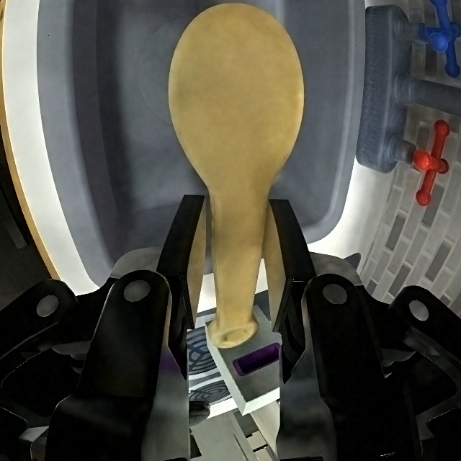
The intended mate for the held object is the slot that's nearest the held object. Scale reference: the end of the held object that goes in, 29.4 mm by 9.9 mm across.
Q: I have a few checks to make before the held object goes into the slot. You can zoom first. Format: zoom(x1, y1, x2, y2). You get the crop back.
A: zoom(160, 200, 380, 420)
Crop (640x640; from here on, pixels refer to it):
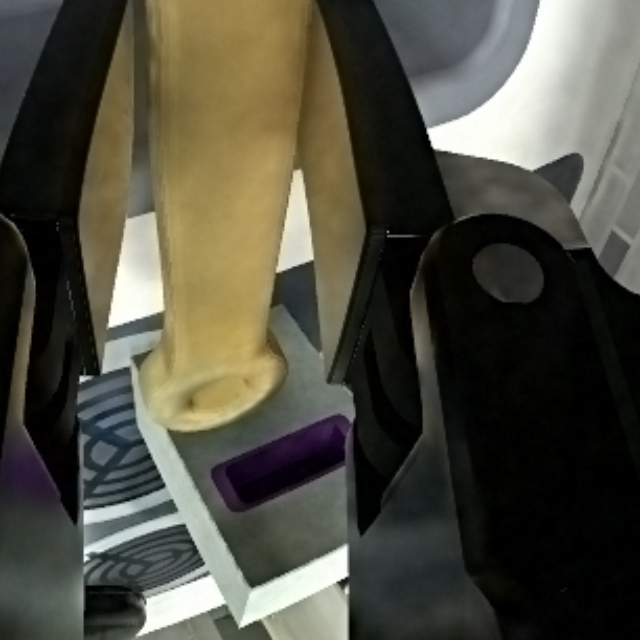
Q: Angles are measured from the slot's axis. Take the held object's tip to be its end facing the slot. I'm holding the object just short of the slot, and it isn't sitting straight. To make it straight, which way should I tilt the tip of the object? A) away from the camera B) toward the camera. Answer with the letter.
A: B
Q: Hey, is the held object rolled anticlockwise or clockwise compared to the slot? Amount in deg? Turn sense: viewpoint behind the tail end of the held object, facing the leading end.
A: clockwise, 7 degrees
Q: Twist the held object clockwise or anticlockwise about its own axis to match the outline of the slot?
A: anticlockwise
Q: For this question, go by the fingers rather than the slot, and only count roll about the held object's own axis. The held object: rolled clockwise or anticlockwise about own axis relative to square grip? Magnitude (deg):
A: anticlockwise, 18 degrees
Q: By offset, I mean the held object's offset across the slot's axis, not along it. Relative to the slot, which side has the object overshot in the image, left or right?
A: Left
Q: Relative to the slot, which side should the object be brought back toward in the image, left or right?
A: Right
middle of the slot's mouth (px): (290, 461)
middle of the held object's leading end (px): (212, 411)
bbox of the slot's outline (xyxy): [221, 419, 357, 506]
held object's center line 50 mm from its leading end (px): (218, 263)
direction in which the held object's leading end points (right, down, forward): [-0.01, 0.83, 0.56]
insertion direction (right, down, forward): [-0.02, 0.85, 0.53]
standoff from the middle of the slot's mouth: 22.3 mm
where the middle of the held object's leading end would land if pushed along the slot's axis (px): (209, 456)
